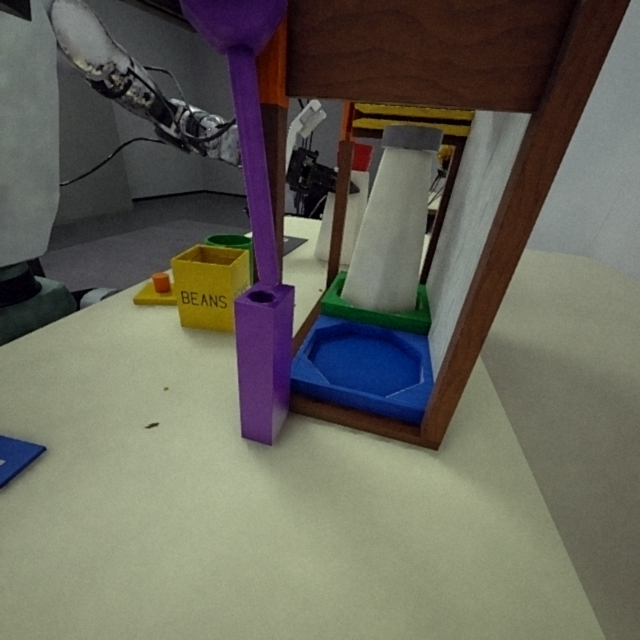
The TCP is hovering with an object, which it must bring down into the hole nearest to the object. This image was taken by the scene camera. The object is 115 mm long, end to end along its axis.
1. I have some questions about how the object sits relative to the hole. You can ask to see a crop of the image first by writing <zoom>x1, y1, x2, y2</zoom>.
<zoom>200, 190, 330, 320</zoom>
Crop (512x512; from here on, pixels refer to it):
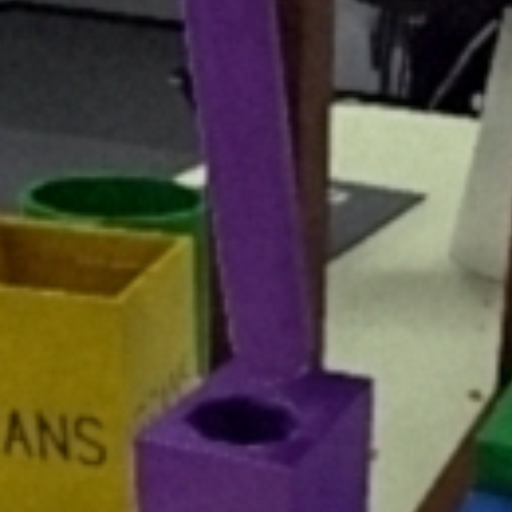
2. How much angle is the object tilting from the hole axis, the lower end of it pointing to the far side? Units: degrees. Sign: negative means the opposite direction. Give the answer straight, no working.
-4
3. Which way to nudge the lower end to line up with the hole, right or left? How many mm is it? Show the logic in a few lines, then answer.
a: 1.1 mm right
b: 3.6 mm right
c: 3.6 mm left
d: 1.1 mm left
Lower end at [276, 373], hole at [245, 419]
Gap along the axis ≈ 7.3 mm
Pushed straight in, it lands at [275, 429]
Its miss has a component of 30.2 px right
Scale that way ≈ 8.42 px/mm
Offset = 30.2 / 8.42 = 3.6 mm
So: c
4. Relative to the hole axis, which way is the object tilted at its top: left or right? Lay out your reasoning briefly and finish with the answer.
Lower end at [276, 373]
30 mm back along its center line: [241, 103]
If it were straight, that would be at [278, 106]
The difference has a component of 37.6 px left
At about 9.7 px/mm, that's 37.6 / 9.7 = 3.9 mm
Its top leans asin(3.9 / 30) = 7° that way, so its lower end points right
So: Left
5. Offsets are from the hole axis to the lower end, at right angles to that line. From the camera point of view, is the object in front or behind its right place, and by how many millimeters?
In front, 2.9 mm
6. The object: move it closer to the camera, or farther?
Farther
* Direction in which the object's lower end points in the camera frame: [0.05, 0.90, 0.44]
